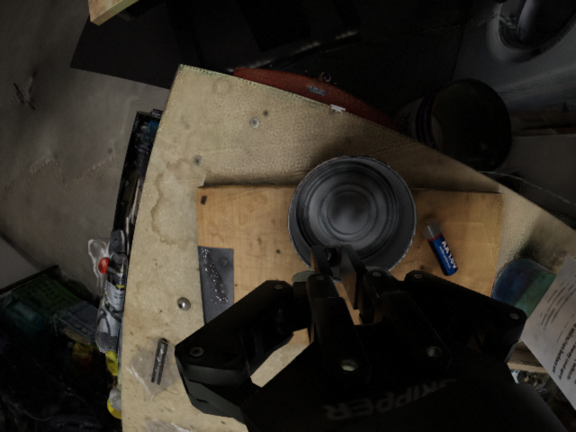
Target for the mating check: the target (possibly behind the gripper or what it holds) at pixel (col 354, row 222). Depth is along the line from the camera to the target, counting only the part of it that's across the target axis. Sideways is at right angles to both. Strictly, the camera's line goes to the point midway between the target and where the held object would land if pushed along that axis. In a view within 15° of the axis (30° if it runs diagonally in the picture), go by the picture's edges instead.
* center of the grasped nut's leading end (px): x=330, y=255
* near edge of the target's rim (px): x=331, y=160
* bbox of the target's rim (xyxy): [289, 156, 415, 282]
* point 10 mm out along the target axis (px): x=356, y=225
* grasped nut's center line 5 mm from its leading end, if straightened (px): x=331, y=258
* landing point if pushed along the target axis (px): x=329, y=246
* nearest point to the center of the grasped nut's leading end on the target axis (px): x=358, y=228

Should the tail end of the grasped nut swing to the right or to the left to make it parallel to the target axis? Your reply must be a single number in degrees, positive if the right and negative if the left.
-5

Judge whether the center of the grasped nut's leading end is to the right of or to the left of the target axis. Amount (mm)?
20 mm left

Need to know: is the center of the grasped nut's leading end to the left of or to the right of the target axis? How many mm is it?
20 mm left

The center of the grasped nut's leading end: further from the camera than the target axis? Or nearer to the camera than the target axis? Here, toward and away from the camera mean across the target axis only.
further
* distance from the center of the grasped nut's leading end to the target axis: 23 mm
